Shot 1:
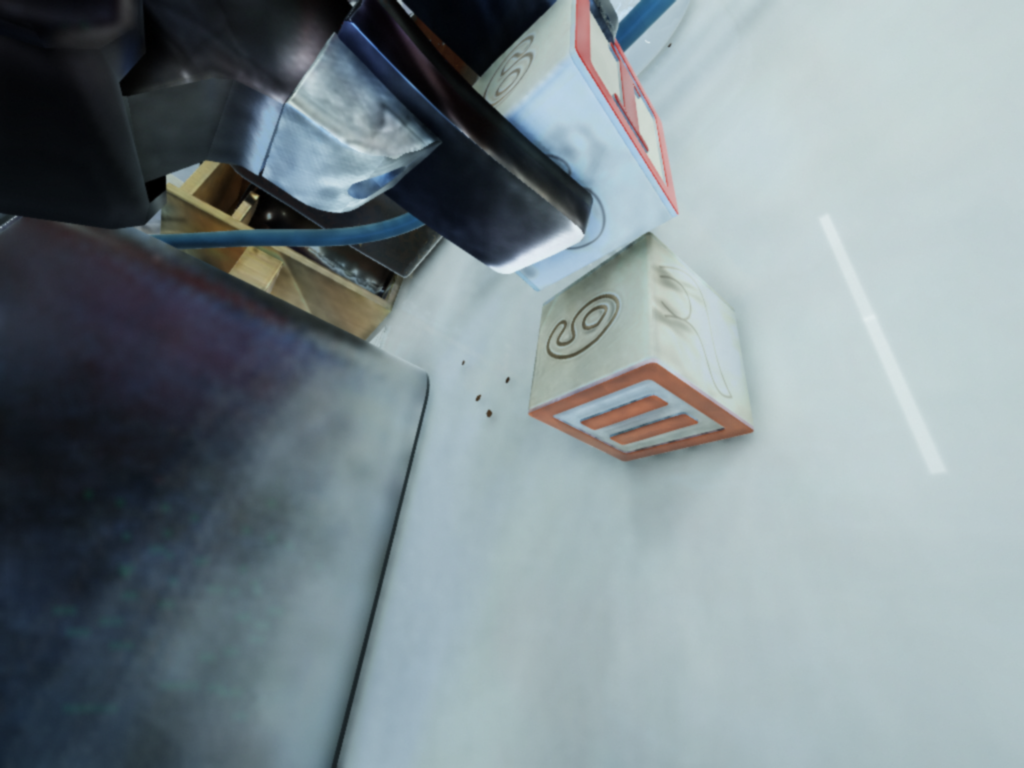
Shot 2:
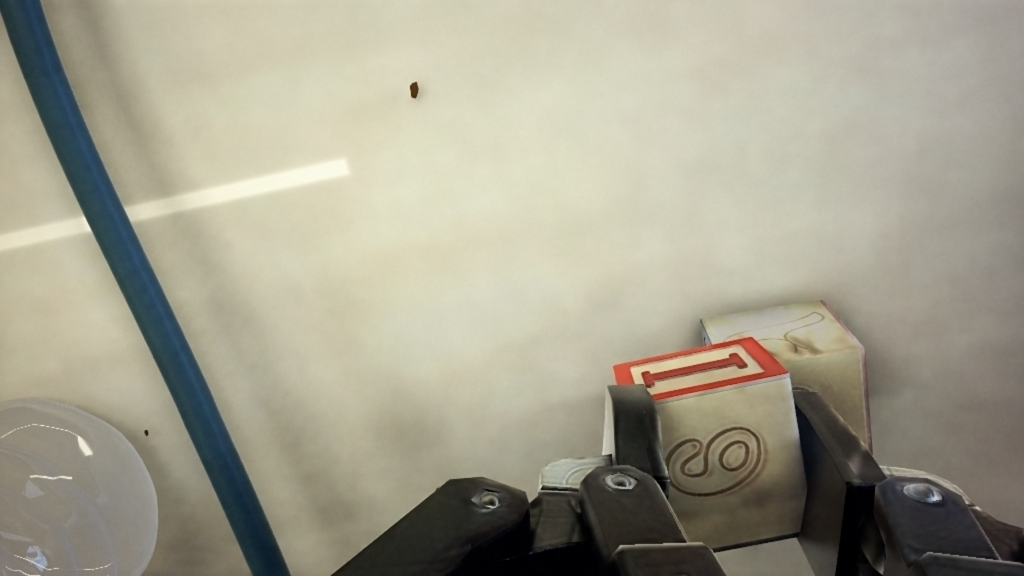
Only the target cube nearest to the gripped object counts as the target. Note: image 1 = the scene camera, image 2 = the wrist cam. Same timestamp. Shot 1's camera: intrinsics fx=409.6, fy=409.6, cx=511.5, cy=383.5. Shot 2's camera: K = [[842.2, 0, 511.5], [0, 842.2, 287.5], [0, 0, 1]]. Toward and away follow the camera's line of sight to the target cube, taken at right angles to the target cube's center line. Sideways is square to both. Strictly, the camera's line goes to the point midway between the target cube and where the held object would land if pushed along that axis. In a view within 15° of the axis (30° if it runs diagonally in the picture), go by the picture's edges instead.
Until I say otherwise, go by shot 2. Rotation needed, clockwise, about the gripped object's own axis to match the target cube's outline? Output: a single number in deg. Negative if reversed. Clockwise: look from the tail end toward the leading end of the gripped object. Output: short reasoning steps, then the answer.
Across its leading end, its midline runs from x=624, y=432 to x=763, y=406
Matched to the target cube, that would run from x=624, y=430 to x=764, y=408
So it's rolled about 2° counterclockwise
Answer: 2
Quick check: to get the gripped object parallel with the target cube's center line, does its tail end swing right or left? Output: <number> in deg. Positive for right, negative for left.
-4
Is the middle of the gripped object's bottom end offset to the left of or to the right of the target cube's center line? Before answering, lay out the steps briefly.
Leading end at x=693, y=419, target cube at x=799, y=422
Gap along the axis ≈ 5.6 mm
Pushed straight on, it lands at x=689, y=407
Its miss has a component of 92.9 px left
Scale that way ≈ 4.67 px/mm
Offset = 92.9 / 4.67 = 19.9 mm
Answer: Left
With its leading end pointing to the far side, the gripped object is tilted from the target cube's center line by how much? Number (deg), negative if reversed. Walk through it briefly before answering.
If it were straight, the gripped object would be seen about 28° from end-on
It's seen about 20° from end-on
Its tail end leans 28 - 20 = 8° to the near side, so its leading end points to the far side
Answer: 8
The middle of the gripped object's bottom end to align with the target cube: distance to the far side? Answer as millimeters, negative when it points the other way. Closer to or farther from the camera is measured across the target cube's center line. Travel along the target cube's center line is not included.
13.7
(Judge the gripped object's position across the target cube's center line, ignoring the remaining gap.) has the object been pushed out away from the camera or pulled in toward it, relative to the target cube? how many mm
pulled in toward the camera, 13.7 mm
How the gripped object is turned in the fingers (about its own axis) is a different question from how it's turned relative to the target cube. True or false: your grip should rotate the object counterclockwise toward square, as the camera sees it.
False
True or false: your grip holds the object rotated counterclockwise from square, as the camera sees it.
True
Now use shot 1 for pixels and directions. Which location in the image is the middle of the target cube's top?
x=584, y=325
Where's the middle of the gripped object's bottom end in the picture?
x=598, y=210
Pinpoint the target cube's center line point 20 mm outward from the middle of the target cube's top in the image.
x=505, y=270
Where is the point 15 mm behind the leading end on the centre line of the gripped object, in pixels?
x=553, y=154
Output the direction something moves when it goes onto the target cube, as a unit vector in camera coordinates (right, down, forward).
[0.77, 0.41, 0.48]
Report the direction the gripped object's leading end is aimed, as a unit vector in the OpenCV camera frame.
[0.68, 0.43, 0.59]
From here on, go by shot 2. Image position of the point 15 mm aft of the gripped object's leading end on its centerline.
x=707, y=443
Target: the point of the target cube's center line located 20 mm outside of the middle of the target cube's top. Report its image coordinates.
x=828, y=468
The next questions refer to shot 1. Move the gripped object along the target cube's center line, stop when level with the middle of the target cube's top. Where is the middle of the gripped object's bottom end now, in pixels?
x=616, y=226
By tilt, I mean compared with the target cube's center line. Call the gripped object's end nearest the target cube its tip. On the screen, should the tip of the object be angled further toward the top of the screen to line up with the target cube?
Yes
